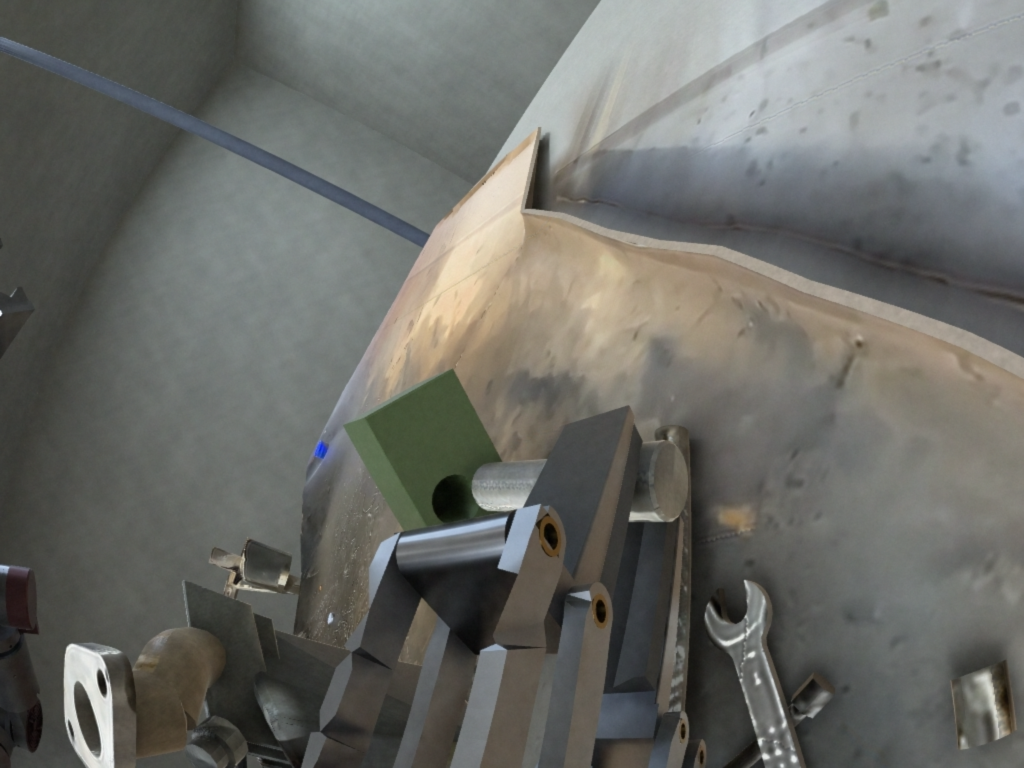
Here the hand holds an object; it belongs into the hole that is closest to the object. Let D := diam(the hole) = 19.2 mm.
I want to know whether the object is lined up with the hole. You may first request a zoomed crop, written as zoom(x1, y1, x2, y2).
zoom(410, 410, 590, 590)
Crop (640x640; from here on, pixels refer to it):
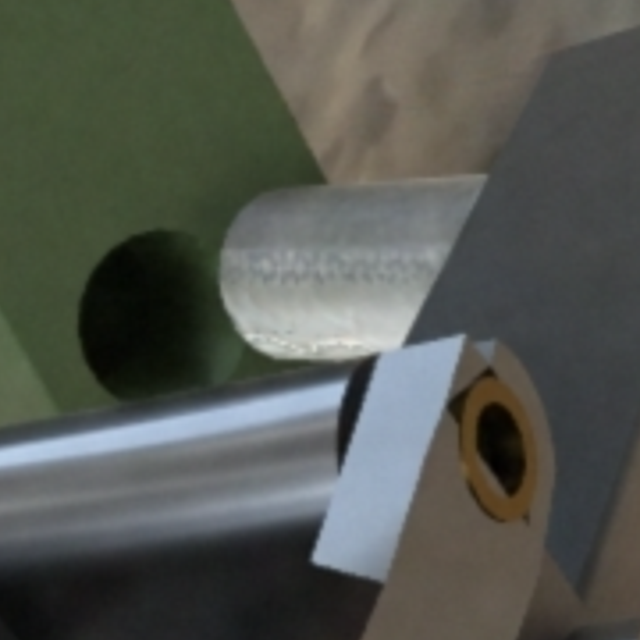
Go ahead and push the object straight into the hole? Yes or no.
No. Swing the object's tail end 4.9° down in the image and 15.6° closer to the camera, pivoting on its leading end. Shift the object 7 mm down in the image and 11 mm closer to the camera. Then push it straight in.
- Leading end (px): (281,273)
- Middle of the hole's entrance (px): (164,321)
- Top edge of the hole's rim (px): (177,229)
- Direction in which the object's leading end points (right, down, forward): [-0.71, 0.15, 0.69]
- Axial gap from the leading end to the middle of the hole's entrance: 4 mm
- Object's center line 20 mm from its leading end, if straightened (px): (374,282)
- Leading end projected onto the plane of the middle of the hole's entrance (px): (265,272)
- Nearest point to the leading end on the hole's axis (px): (178,324)
